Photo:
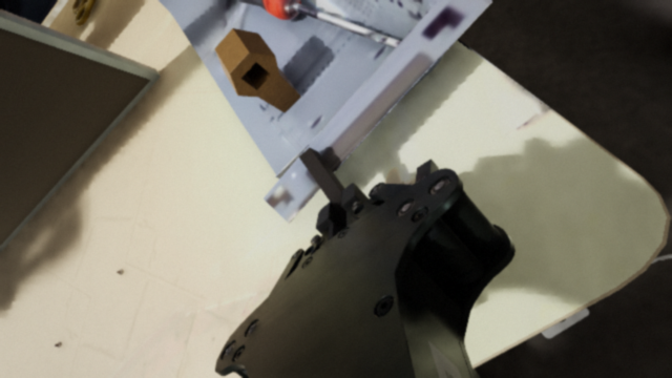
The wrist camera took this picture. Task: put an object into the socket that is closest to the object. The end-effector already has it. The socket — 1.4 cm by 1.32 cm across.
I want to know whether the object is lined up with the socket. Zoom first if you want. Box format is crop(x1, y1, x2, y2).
crop(210, 20, 420, 230)
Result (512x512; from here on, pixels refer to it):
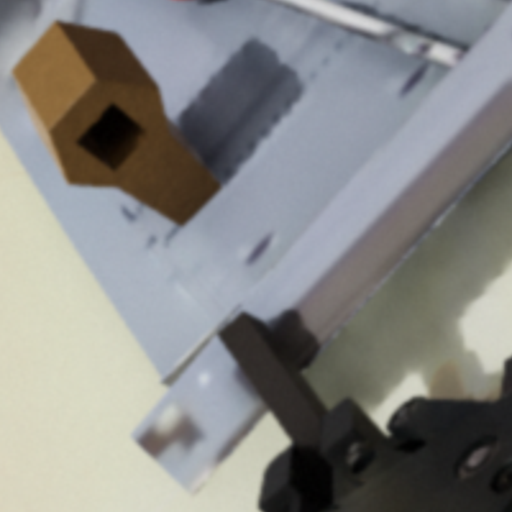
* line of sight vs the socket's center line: 39°

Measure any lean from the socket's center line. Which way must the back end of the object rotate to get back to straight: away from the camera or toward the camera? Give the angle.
Toward the camera, 9°

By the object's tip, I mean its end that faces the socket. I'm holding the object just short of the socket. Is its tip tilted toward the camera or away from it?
Toward the camera.
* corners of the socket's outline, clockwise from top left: (112,102), (150,134), (114,171), (75,142)
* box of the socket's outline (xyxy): [75, 102, 150, 171]
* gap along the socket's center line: 66 mm

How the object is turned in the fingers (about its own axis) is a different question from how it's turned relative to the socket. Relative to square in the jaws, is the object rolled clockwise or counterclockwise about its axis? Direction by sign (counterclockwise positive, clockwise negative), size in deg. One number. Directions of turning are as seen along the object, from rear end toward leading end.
-1
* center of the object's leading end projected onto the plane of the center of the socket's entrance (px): (120,148)

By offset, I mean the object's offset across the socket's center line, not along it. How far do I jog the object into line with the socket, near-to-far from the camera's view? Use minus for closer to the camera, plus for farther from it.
-4 mm
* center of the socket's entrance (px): (113,138)
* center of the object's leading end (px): (239,326)
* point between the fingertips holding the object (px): (337,461)
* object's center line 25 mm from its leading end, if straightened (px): (296,412)

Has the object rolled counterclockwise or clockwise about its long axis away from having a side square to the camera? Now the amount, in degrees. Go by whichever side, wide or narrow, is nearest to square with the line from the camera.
counterclockwise, 16°
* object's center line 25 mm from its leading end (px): (303,418)
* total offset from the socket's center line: 4 mm
